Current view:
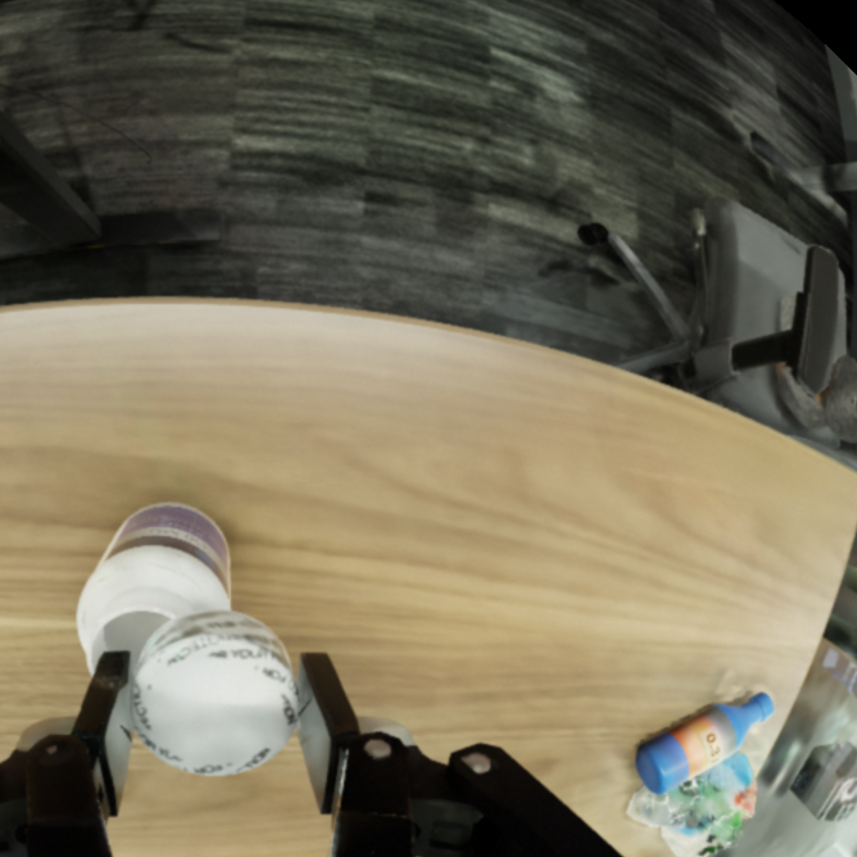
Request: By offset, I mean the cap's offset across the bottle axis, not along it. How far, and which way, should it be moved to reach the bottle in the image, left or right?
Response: 18.3 mm left
